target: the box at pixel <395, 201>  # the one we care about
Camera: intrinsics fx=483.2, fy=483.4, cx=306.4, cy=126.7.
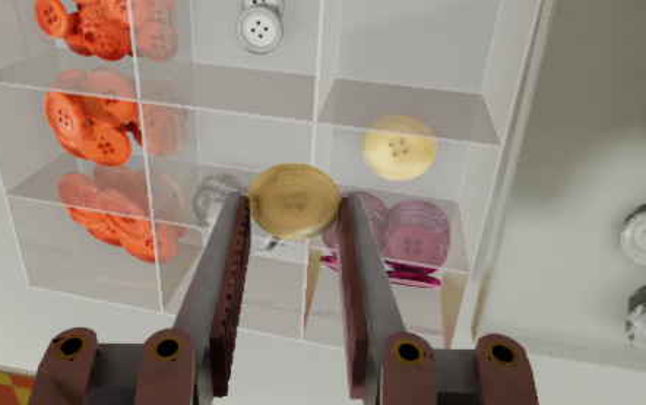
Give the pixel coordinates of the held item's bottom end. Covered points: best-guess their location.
(294, 199)
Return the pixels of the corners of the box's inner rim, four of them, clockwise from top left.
(316, 124), (500, 148), (469, 272), (308, 245)
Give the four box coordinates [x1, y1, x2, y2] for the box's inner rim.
[308, 124, 500, 272]
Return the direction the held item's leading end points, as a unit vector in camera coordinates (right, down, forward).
[0.05, -0.49, 0.87]
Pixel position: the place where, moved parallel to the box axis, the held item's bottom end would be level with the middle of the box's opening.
(299, 187)
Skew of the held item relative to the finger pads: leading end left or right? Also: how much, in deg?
Hard to tell from this view: somewhere between 25.0° left and 9.0° right. A closer look or another angle would help.
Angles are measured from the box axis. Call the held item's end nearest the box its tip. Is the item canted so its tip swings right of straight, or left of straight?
Left
